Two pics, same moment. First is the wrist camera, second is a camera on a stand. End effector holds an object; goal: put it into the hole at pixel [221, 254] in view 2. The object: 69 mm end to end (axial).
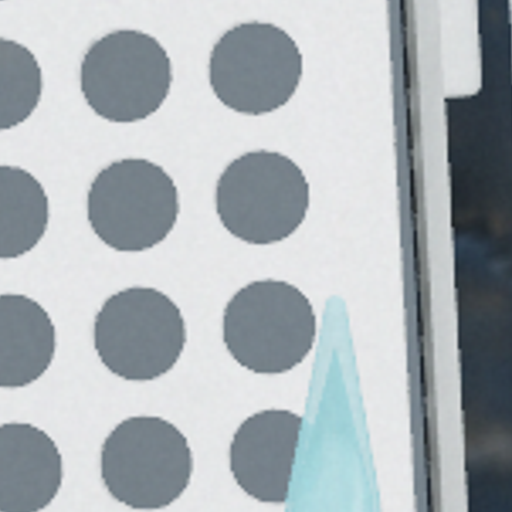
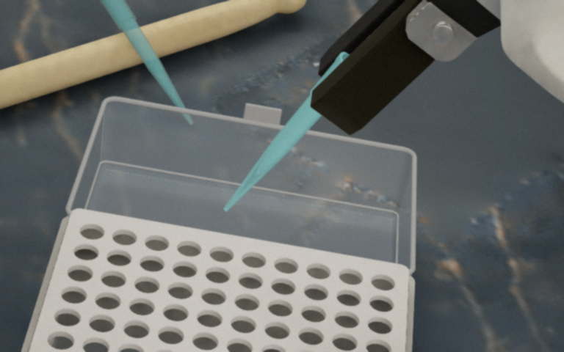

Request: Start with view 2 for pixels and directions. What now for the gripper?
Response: Swing the object's rear end 26 deg left, pivoting on its leading end. Move the object 6 mm to the near side. Then slide it straight in.
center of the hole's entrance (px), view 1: (268, 326)
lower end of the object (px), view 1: (335, 304)
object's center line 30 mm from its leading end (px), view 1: (333, 494)
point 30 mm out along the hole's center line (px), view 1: (242, 322)
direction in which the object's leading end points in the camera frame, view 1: [0.05, -0.42, 0.91]
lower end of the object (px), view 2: (225, 209)
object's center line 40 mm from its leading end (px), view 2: (296, 127)
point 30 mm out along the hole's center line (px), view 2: (234, 180)
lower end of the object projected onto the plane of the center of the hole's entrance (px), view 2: (220, 242)
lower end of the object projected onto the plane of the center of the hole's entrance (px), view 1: (341, 307)
